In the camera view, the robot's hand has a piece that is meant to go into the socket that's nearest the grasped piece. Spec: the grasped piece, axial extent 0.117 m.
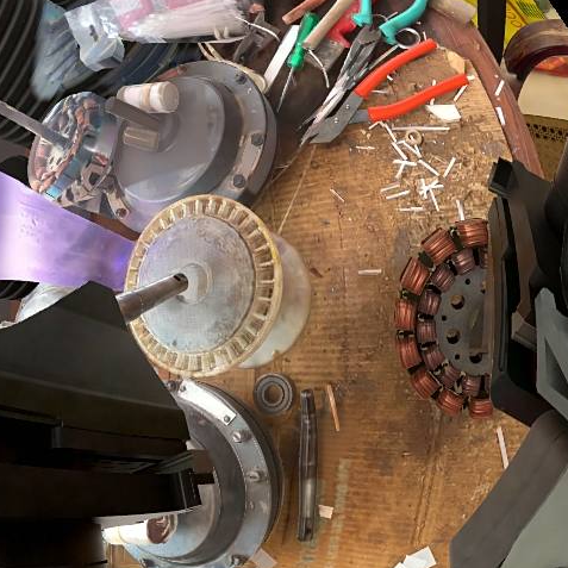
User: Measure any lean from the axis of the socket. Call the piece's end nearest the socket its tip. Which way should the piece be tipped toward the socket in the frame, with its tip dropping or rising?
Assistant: dropping
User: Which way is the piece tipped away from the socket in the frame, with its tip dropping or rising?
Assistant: rising
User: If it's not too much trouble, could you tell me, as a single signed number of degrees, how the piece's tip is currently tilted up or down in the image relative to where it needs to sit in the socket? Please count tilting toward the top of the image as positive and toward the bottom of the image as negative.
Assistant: +14.7°
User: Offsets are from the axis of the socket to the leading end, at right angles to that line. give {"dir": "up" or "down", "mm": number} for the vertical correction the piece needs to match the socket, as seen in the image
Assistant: {"dir": "up", "mm": 1.4}
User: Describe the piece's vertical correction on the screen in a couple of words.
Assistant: Move it up
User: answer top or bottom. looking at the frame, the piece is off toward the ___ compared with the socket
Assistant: bottom
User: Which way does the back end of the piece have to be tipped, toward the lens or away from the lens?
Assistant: Away from the lens
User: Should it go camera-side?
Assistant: Yes.
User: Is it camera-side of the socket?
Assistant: No.
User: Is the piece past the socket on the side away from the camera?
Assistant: Yes
